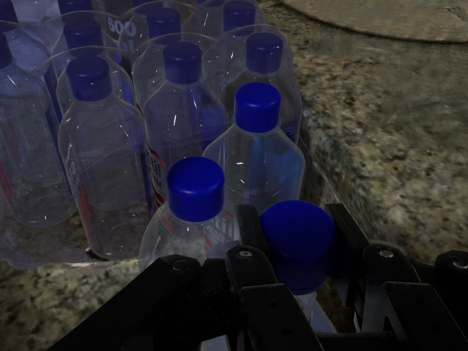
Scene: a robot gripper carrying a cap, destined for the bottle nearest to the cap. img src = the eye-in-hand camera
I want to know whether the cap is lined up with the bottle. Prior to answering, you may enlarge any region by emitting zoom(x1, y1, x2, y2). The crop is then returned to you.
zoom(220, 180, 390, 350)
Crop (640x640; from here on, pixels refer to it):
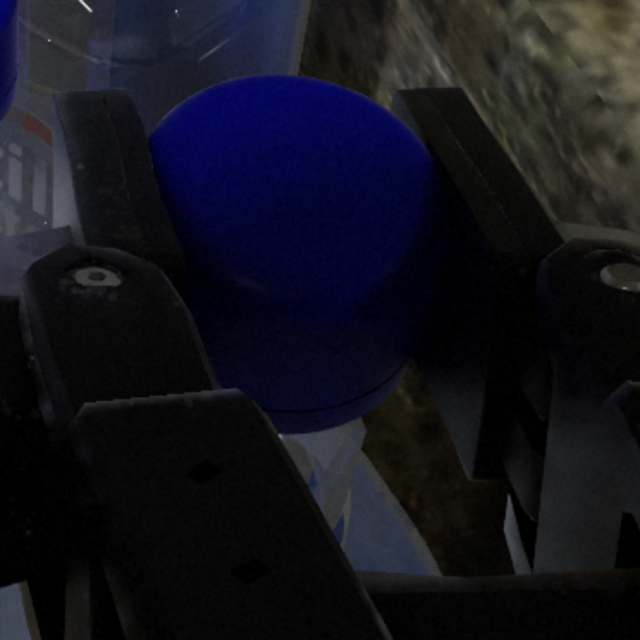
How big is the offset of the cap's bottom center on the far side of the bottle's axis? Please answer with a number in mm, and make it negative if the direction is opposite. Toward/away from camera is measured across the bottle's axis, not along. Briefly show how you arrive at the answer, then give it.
Bottom at [268, 307], bottle at [249, 409]
Gap along the axis ≈ 13.3 mm
Pushed straight on, it lands at [253, 382]
Its miss has a component of 26.6 px further from the camera
Scale that way ≈ 8.14 px/mm
Offset = 26.6 / 8.14 = 3.3 mm
Answer: 3.3
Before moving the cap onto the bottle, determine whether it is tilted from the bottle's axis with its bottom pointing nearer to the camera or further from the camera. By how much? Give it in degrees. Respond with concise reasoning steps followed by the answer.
If it were straight, the cap would be seen about 37° from end-on
It's seen about 37° from end-on
Its rear end leans 37 - 37 = 0°
Answer: 0°
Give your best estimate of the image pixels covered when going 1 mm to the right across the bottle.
9.8
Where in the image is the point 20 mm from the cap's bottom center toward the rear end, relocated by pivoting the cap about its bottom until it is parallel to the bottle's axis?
[293, 175]
